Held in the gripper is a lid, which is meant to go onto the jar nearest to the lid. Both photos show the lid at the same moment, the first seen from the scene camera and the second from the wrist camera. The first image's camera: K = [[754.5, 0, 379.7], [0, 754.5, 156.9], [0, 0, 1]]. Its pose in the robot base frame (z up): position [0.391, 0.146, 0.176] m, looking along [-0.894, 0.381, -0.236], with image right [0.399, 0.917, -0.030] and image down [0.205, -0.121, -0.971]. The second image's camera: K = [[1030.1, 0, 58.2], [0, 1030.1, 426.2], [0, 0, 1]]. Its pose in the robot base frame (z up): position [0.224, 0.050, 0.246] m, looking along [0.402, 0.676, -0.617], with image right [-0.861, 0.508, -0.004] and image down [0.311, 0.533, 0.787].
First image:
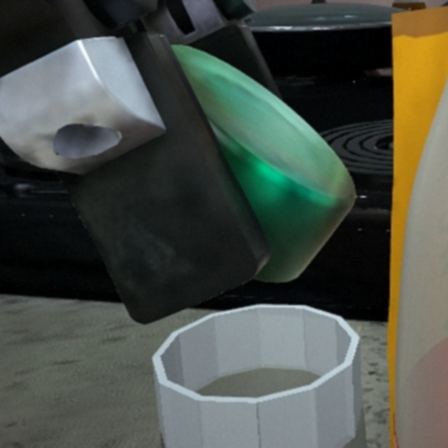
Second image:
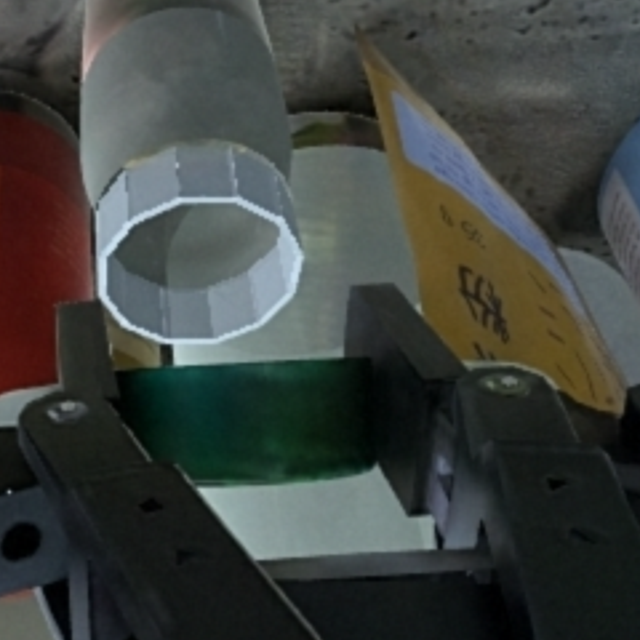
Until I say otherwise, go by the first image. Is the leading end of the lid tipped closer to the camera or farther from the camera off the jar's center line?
Farther
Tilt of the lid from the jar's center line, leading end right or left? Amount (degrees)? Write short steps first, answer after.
Leading end at (206, 198)
10 mm back along its center line: (239, 155)
If it were straight, that would be at (201, 143)
The difference has a component of 36.9 px right
At about 5.91 px/mm, that's 36.9 / 5.91 = 6.2 mm
Its tail end leans asin(6.2 / 10) = 38° that way, so its leading end points left
Answer: Left, 38 degrees
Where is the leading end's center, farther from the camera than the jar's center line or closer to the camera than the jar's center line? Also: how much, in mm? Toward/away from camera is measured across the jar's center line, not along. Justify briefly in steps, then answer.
The first image: leading end at (206, 198), jar at (257, 347)
The second image: leading end at (232, 359), jar at (198, 275)
Let g be the gap along the axis, d the offset away from the first image's camera, and s the offset to the right in the first image
s ≈ -6.8 mm
In the first image it looks 26.3 mm out along the axis: 0.89 g + 0.46 d + 0.01 s = 26.3
In the second image it looks 3.7 mm across the axis (right is positive): 0.99 d + 0.15 s = 3.7
Solving: g = 27.2 mm, d = 4.8 mm
Answer: Farther, 4.8 mm
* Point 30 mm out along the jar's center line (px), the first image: (245, 187)
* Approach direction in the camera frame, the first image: [0.03, 0.97, 0.24]
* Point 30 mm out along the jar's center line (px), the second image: (213, 405)
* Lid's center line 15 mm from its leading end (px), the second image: (238, 455)
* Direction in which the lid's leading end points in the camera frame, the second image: [-0.07, -1.00, -0.03]
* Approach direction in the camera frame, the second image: [0.00, -0.79, 0.62]
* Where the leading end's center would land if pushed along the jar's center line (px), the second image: (216, 242)
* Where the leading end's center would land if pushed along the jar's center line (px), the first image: (219, 340)
